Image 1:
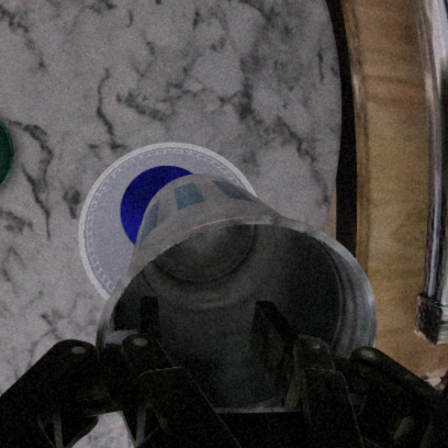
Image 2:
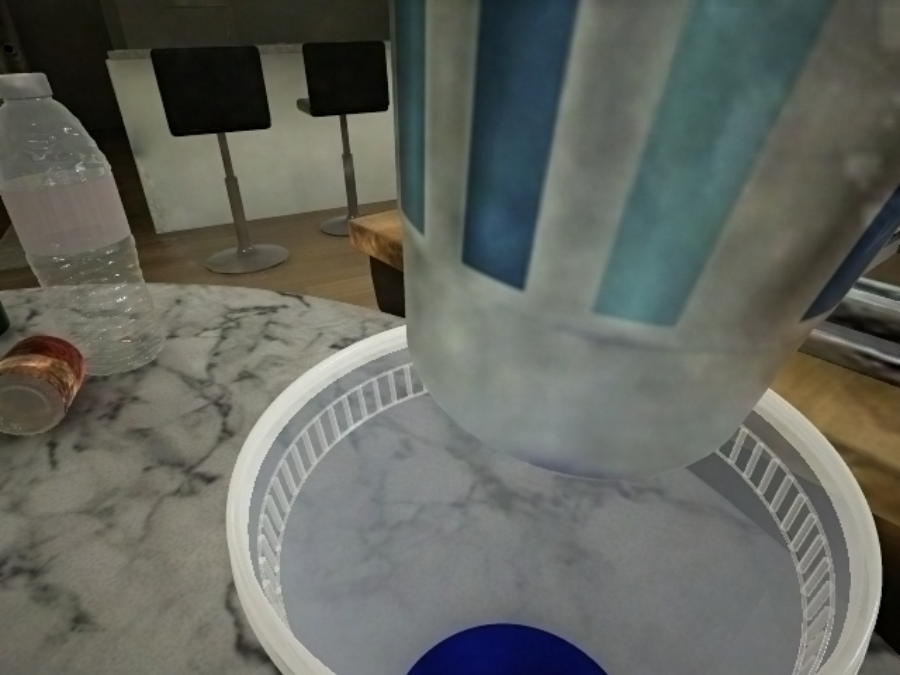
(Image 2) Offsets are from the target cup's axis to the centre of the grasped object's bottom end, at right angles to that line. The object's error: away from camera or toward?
Away from the camera.
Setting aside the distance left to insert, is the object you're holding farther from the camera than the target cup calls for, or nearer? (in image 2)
Farther
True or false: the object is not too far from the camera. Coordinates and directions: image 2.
False
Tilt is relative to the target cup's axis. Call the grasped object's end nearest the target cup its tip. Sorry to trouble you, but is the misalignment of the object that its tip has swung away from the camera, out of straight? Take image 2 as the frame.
Yes
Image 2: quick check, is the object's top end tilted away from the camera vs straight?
no
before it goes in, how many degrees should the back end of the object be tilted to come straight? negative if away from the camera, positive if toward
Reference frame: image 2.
-7°
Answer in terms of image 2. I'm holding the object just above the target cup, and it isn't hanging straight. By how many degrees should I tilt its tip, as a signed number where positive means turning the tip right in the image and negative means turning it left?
9°
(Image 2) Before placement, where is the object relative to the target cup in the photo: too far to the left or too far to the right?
It's too far to the right.
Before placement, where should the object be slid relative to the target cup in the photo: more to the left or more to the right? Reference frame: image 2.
It should be slid more to the left.
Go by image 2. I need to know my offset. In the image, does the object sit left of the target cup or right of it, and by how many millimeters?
Right of it, 5.6 mm
